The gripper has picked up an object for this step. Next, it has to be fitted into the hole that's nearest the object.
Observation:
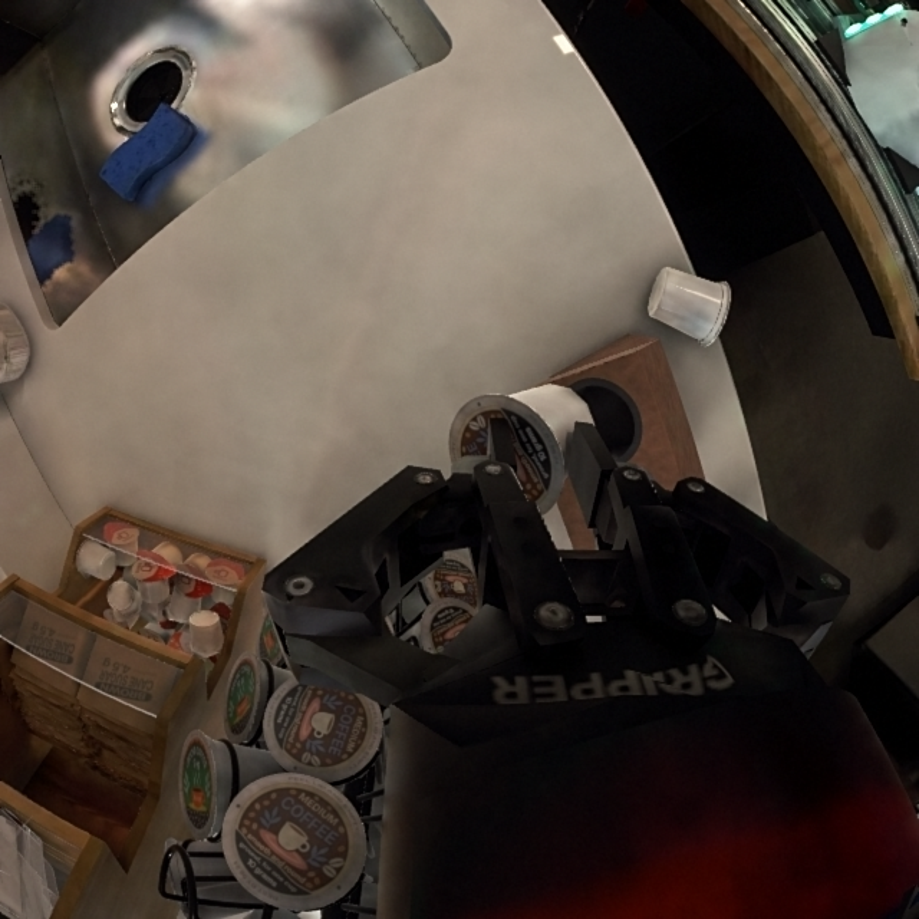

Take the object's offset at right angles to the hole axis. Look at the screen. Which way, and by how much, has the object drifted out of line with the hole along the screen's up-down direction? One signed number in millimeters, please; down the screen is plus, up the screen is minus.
-19.8 mm

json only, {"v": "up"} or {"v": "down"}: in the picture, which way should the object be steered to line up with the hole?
{"v": "down"}

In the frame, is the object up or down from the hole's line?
It's up from the line in the frame.

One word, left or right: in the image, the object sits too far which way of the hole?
right
